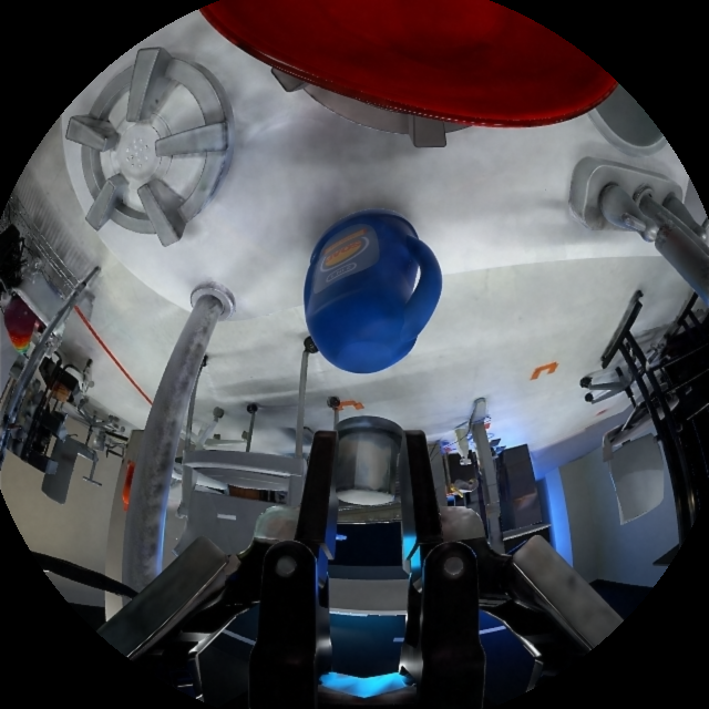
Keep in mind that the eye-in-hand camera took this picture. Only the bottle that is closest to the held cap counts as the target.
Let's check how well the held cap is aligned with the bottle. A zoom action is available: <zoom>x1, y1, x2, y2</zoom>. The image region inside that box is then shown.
<zoom>230, 270, 520, 560</zoom>
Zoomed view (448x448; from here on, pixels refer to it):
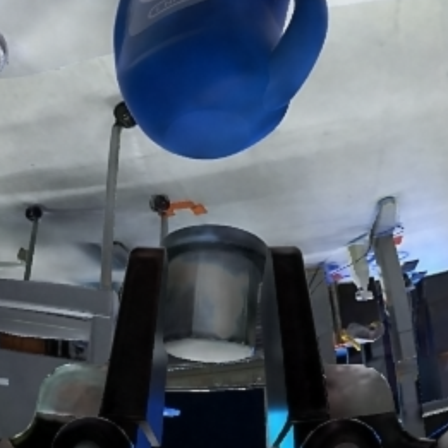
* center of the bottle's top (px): (209, 136)
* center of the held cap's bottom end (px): (214, 254)
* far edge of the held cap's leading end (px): (214, 278)
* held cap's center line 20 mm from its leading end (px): (208, 334)
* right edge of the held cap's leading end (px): (270, 255)
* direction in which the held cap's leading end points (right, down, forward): [0.09, -0.68, 0.73]
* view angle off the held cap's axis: 60 degrees
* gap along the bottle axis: 3.31 cm
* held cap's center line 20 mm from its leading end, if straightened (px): (216, 338)
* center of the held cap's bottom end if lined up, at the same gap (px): (213, 251)
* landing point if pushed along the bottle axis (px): (209, 140)
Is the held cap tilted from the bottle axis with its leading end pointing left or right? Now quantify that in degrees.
right, 5 degrees
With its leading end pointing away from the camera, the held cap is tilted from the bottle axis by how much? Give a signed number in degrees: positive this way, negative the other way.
10
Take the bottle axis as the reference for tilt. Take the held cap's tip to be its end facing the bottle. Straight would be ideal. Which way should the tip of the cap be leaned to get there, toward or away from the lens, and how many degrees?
Toward the lens, 10°
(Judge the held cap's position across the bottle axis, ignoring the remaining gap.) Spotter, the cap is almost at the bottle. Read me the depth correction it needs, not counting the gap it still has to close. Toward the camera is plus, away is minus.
+1.6 mm
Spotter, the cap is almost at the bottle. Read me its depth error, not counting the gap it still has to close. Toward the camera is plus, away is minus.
-1.6 mm
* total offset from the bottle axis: 0.16 cm
